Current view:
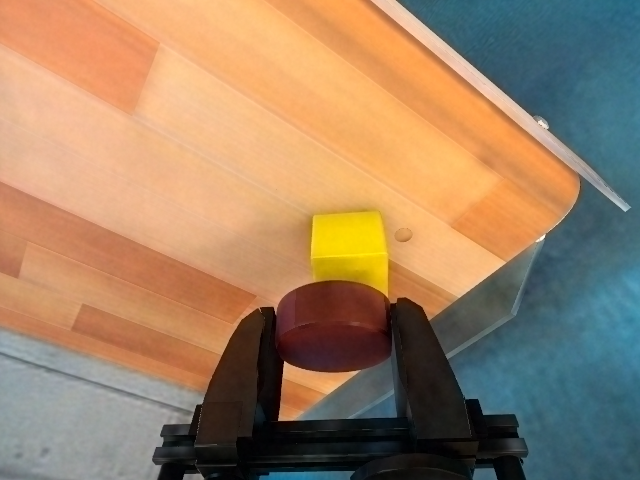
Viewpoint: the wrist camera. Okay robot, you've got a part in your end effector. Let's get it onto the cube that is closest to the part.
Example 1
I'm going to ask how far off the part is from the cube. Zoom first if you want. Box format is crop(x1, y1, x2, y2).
crop(220, 220, 440, 440)
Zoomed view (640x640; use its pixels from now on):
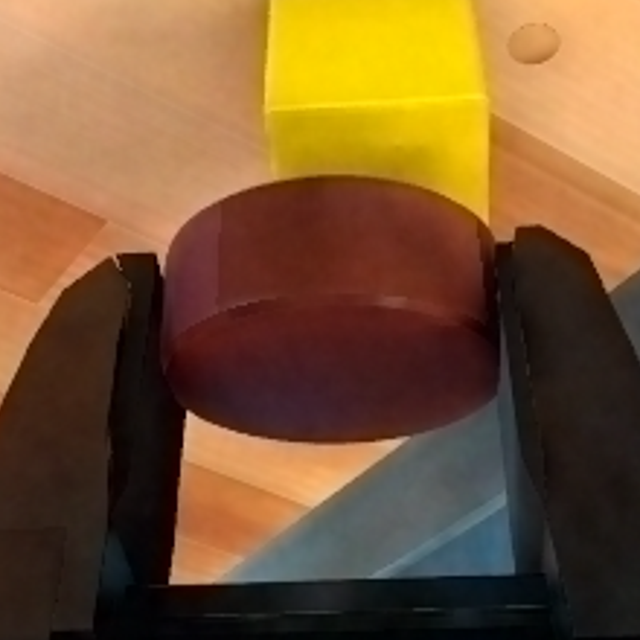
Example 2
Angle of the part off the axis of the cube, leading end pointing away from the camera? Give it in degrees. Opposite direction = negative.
-12
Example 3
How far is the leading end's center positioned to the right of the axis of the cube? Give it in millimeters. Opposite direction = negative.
-7
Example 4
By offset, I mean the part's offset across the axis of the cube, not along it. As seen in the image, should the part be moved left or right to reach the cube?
Right
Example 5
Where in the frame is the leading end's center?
(332, 259)
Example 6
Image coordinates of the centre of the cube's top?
(381, 184)
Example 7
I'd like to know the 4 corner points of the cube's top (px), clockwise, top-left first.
(264, 112), (490, 99), (487, 249), (284, 258)
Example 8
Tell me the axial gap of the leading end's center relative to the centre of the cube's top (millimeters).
15 mm
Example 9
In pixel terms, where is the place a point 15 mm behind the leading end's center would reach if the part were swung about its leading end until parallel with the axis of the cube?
(333, 357)
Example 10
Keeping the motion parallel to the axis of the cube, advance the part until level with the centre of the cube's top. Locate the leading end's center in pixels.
(331, 175)
